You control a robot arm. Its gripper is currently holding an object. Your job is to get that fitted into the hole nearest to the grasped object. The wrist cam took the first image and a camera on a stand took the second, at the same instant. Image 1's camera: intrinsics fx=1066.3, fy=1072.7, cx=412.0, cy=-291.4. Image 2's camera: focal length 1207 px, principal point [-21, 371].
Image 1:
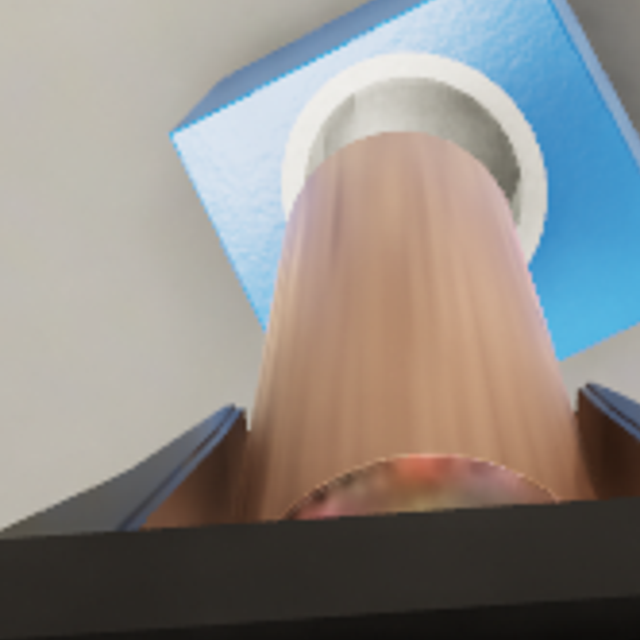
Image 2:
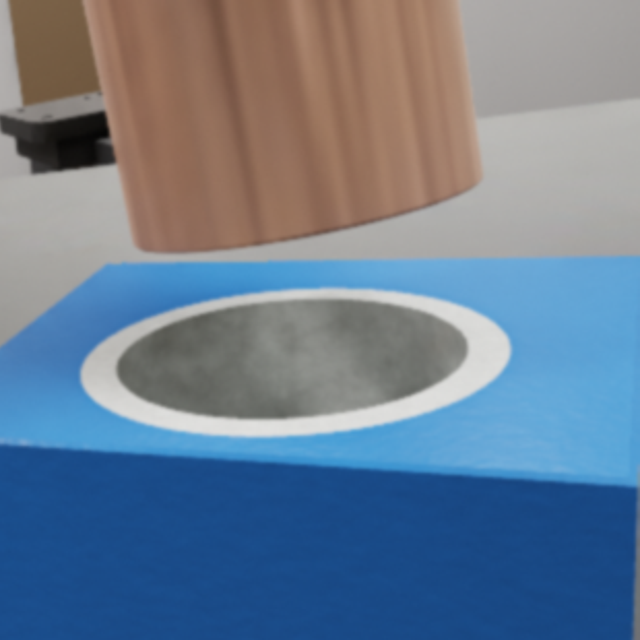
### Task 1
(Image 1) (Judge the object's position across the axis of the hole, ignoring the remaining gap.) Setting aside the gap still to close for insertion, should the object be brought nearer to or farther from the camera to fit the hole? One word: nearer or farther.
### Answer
nearer

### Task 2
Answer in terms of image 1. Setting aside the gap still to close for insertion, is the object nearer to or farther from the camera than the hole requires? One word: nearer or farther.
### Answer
farther

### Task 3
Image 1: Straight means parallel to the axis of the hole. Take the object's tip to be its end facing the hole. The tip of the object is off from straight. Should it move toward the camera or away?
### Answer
toward

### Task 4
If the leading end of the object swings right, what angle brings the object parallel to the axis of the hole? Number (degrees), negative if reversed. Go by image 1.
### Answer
7.8

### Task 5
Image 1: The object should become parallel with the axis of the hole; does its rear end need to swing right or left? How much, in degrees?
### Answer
7.8° left
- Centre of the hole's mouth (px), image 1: [412, 188]
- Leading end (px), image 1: [399, 249]
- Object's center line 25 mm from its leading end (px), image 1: [404, 317]
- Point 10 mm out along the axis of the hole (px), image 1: [407, 208]
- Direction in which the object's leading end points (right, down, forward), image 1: [-0.04, 0.05, 1.00]
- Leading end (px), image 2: [301, 210]
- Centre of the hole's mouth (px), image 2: [285, 351]
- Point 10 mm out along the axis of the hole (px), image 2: [280, 280]
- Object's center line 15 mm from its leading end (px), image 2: [281, 95]
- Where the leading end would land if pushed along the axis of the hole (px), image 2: [309, 343]
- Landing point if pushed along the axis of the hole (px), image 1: [409, 208]
